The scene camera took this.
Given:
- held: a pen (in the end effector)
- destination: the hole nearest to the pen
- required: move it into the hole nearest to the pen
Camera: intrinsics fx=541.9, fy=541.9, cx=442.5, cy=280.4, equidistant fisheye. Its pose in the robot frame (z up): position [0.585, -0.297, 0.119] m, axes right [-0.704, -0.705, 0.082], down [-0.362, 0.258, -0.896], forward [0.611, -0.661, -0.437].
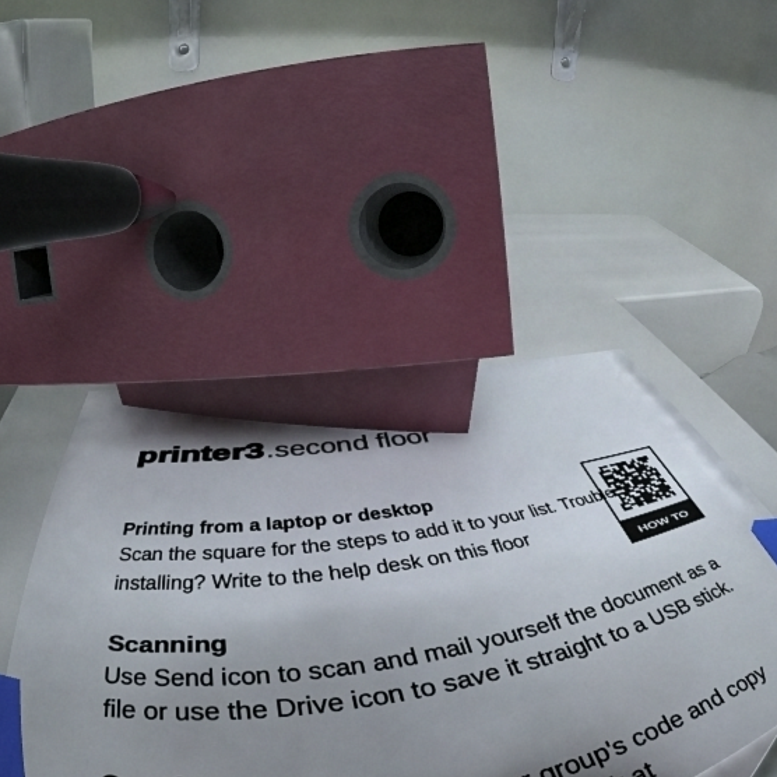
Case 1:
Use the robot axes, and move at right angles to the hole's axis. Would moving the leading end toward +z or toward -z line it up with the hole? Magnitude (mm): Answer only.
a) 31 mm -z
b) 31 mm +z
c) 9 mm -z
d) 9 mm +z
c
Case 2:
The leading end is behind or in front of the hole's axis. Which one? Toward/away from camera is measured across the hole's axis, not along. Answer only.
behind
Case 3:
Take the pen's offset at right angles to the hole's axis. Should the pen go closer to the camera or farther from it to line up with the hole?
Closer
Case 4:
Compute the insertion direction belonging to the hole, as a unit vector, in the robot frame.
[0.66, -0.68, -0.33]
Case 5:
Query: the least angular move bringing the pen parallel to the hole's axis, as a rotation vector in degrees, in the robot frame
[1, 1, 0]
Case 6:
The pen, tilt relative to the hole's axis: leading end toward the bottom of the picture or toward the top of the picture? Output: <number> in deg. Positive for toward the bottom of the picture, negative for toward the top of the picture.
-1
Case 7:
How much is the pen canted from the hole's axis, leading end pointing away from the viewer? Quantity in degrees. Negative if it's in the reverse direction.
0
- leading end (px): (168, 199)
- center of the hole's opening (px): (187, 251)
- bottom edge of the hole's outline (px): (189, 291)
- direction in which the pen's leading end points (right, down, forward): [-0.02, -0.14, 0.99]
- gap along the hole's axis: 1 mm
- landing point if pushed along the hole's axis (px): (170, 199)
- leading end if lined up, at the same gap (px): (185, 251)
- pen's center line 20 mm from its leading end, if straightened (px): (109, 196)
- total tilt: 1°
